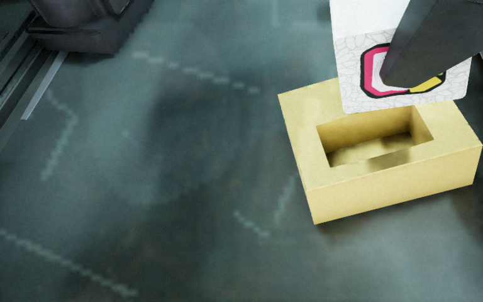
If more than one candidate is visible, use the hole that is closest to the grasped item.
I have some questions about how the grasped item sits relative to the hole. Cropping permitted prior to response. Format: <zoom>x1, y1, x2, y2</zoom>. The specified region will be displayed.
<zoom>220, 0, 470, 250</zoom>
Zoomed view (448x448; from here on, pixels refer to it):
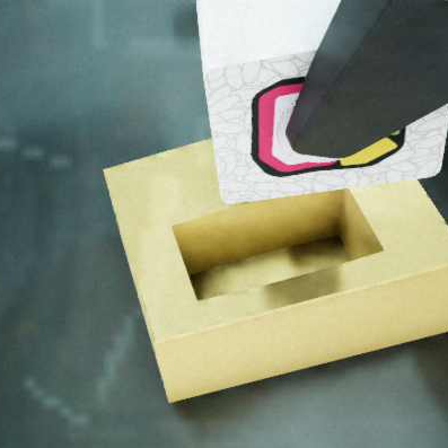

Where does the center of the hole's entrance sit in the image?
(272, 237)

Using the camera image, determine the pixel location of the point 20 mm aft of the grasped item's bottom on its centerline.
(318, 63)

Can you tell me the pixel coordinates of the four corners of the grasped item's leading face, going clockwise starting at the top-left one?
(214, 130), (413, 98), (440, 176), (222, 205)

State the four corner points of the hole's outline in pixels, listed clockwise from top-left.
(170, 224), (341, 176), (385, 252), (197, 302)

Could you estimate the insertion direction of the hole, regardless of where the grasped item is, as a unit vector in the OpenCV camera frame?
[0.25, 0.61, 0.75]

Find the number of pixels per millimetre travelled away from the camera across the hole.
3.8

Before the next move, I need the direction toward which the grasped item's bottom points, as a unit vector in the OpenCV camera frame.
[0.27, 0.60, 0.75]

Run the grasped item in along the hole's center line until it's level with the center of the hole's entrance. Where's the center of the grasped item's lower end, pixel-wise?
(317, 227)

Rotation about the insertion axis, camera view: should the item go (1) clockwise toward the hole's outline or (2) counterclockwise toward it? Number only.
2

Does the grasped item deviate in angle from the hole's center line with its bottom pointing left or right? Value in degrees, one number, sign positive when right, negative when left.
1.3

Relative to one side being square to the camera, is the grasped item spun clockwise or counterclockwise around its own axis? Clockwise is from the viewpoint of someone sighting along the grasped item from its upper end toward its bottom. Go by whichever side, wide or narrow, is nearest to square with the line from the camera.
Counterclockwise

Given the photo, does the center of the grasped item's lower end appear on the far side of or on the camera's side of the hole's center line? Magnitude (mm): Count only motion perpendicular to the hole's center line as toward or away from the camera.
3 mm to the far side

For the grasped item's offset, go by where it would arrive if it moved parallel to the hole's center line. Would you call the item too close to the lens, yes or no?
No
